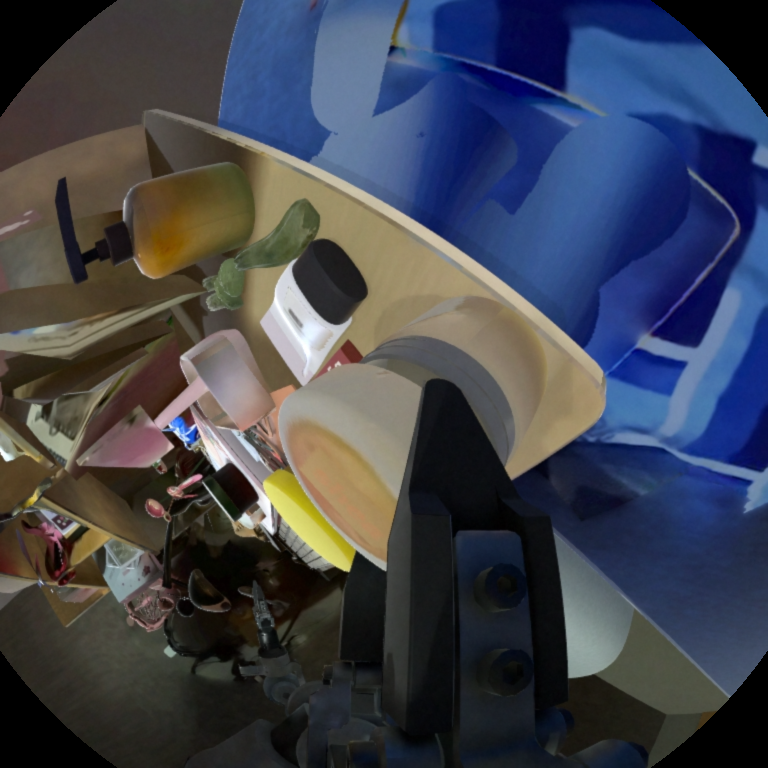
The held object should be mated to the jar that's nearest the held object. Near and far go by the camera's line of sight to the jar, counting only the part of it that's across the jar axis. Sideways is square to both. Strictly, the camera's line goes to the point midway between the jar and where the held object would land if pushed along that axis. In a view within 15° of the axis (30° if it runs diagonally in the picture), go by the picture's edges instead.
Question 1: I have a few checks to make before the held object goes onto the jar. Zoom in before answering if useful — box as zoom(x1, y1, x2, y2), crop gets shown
zoom(200, 240, 610, 650)
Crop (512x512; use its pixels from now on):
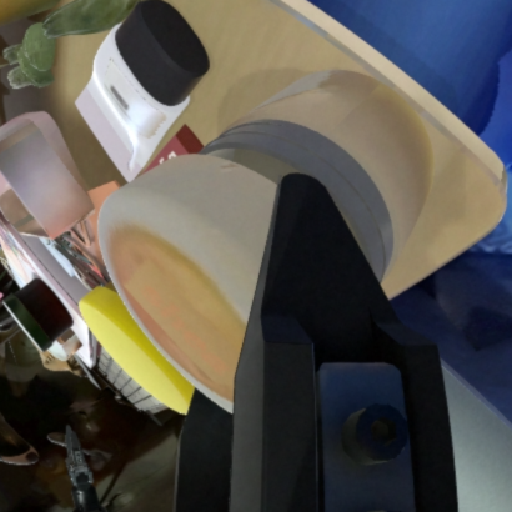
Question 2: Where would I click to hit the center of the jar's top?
[266, 246]
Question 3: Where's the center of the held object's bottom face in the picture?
[244, 290]
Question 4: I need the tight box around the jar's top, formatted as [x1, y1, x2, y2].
[181, 142, 372, 327]
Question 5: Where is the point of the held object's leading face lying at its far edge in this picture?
[205, 328]
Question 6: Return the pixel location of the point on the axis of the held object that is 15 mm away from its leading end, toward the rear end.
[200, 332]
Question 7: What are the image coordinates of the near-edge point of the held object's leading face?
[317, 215]
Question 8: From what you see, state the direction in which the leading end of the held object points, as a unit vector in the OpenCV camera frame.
[0.65, -0.46, 0.61]
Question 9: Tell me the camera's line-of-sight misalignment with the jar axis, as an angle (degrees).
55 degrees
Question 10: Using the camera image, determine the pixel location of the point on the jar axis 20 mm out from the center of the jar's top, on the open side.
[219, 295]
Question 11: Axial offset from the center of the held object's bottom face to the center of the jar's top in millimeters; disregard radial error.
17.8 mm
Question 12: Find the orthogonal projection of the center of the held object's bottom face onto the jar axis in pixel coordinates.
[225, 289]
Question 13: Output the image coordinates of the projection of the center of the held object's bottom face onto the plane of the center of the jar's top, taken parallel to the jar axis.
[285, 244]
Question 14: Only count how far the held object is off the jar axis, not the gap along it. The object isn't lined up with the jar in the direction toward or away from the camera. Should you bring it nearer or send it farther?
Farther
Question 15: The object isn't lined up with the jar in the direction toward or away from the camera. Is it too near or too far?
Too near
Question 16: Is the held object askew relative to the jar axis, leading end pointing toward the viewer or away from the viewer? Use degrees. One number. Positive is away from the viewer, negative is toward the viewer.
1
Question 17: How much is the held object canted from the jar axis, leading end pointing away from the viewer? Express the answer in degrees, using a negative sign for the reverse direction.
1
